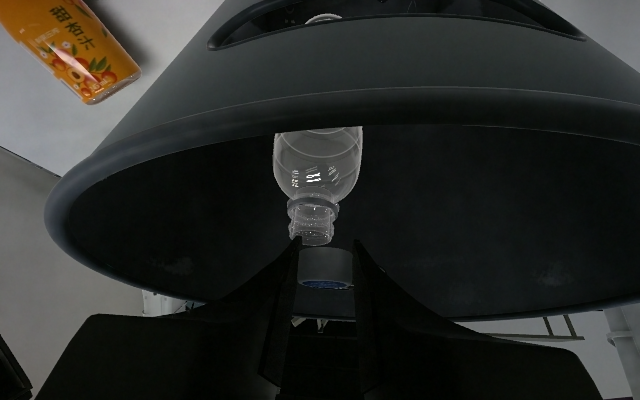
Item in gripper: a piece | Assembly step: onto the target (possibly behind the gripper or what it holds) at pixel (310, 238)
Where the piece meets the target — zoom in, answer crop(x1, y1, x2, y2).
crop(270, 190, 390, 310)
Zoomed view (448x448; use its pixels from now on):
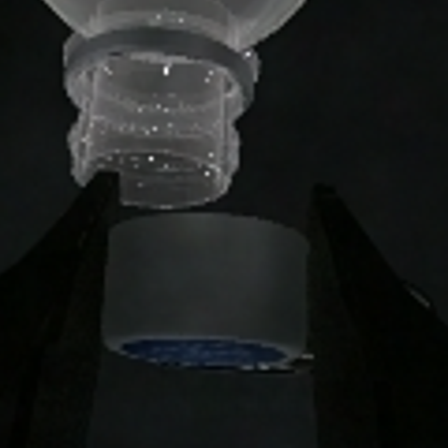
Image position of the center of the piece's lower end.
(207, 241)
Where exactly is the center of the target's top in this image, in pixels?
(151, 181)
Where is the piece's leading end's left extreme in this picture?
(107, 236)
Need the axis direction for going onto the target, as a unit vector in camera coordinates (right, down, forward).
[0.05, -0.85, 0.52]
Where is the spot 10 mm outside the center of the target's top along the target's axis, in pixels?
(146, 243)
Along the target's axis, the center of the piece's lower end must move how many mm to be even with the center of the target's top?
8.3 mm
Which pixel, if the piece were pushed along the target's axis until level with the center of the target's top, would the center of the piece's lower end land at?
(209, 191)
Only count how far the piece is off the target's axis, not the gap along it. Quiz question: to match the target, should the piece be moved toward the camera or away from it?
Toward it
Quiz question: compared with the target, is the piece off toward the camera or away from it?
Away from it
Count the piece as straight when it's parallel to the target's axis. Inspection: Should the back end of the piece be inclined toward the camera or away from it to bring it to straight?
The back end should be inclined 3.9° toward the camera.
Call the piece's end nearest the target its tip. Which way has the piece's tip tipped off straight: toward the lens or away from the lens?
Toward the lens, by 3.9°.
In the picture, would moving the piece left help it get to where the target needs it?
Yes
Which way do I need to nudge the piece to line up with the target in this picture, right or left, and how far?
Left, 9.3 mm
